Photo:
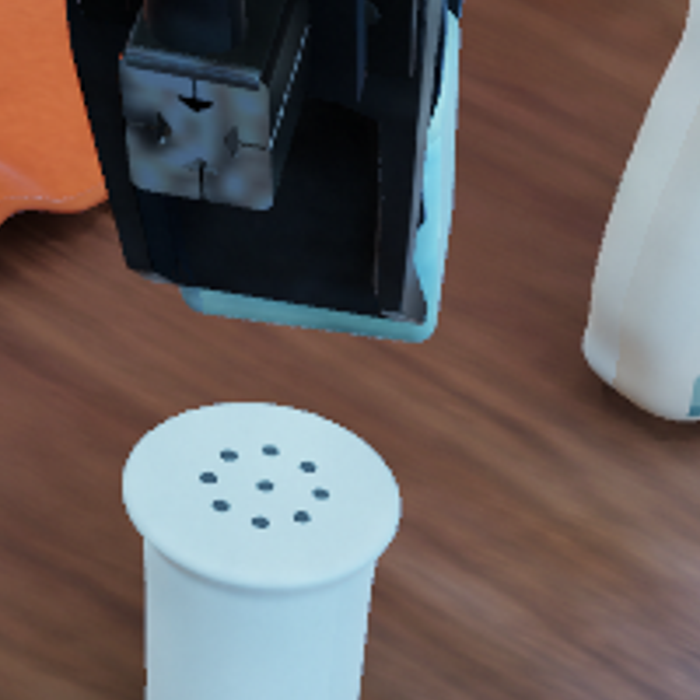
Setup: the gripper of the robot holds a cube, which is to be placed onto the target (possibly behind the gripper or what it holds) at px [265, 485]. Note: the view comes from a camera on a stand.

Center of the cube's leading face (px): [322, 261]
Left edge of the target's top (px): [121, 469]
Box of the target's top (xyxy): [122, 398, 400, 579]
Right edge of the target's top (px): [402, 501]
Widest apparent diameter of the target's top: 280 px
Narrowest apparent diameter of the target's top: 178 px
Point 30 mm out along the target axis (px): [277, 263]
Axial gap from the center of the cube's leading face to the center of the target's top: 24.9 mm
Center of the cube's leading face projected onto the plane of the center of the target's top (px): [309, 440]
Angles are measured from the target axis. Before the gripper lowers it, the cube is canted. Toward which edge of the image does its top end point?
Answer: Left
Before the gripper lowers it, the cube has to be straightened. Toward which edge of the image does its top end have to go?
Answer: Right
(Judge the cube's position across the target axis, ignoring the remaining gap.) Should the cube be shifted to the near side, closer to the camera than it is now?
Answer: Yes
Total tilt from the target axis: 5°
